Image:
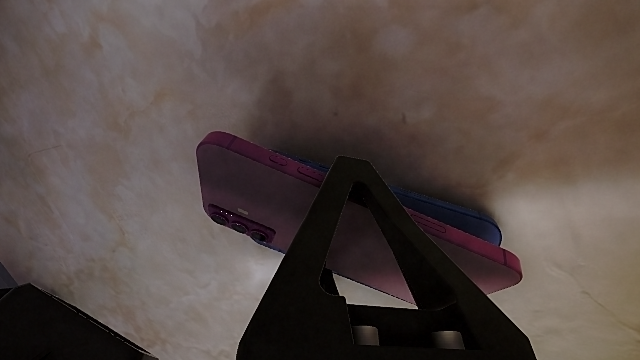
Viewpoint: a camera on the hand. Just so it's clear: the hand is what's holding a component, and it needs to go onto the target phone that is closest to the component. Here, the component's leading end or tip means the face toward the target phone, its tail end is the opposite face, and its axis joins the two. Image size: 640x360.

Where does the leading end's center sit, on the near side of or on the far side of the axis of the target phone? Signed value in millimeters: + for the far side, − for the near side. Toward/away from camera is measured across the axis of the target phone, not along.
-18.2
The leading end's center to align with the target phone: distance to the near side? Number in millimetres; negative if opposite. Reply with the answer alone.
-18.2
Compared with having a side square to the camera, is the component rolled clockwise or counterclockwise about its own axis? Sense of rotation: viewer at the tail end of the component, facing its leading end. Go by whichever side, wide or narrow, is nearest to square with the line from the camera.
clockwise
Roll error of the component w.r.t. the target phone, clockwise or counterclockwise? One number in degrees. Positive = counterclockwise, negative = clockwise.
-13
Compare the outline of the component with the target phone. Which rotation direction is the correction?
Counterclockwise
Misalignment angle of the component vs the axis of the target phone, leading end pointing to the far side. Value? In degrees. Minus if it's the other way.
-24
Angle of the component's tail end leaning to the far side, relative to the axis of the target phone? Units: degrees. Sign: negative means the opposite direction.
24
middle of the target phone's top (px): x=353, y=234
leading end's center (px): x=343, y=229
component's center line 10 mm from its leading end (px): x=338, y=246
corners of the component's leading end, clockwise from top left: x=203, y=120, x=535, y=260, x=435, y=300, x=211, y=207
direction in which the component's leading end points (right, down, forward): [0.29, -0.73, 0.62]
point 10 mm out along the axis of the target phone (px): x=349, y=243
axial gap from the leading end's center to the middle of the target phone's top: 24.7 mm
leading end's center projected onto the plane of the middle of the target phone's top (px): x=354, y=206
